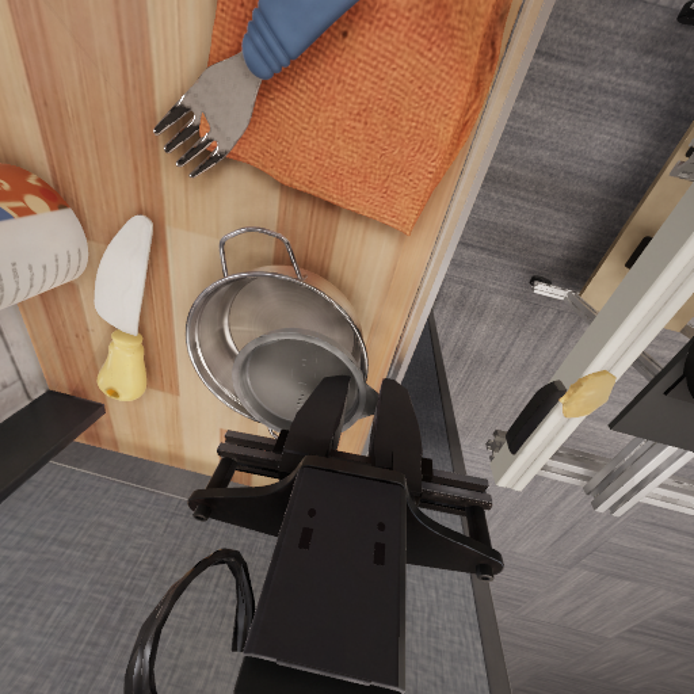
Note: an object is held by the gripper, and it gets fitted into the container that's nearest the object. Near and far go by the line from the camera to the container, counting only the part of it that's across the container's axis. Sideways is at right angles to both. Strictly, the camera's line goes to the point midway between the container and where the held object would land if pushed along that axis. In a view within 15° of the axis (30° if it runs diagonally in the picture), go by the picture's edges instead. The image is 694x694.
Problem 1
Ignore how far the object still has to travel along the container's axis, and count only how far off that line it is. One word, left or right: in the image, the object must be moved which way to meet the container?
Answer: left

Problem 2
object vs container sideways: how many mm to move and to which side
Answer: 16.5 mm, left

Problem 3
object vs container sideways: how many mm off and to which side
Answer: 16.5 mm, right
